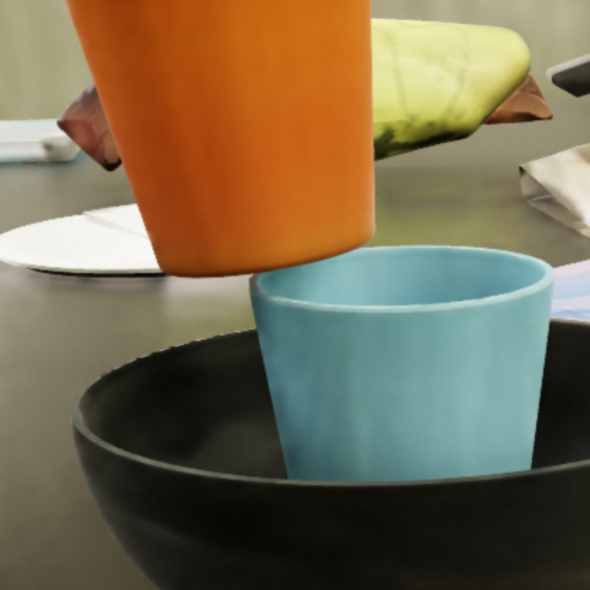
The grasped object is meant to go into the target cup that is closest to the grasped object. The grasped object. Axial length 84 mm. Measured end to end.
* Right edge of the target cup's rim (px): (545, 268)
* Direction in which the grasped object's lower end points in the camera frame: [0.14, 0.96, 0.26]
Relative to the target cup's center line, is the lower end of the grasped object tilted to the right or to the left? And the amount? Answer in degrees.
7° right
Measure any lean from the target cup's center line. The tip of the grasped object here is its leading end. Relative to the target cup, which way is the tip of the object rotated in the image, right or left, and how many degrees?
Right, 7 degrees
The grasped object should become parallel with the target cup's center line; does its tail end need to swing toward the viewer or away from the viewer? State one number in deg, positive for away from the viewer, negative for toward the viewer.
-1
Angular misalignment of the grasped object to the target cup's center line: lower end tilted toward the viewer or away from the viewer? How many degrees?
1° toward
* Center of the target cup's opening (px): (402, 273)
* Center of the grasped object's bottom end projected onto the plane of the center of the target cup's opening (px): (270, 277)
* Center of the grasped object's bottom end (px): (268, 254)
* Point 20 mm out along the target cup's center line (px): (399, 195)
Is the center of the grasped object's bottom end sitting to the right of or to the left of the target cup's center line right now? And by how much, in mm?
33 mm left
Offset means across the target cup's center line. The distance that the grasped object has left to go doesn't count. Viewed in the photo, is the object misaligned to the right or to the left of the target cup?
Left
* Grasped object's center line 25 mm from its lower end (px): (251, 156)
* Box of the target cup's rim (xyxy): [257, 246, 544, 305]
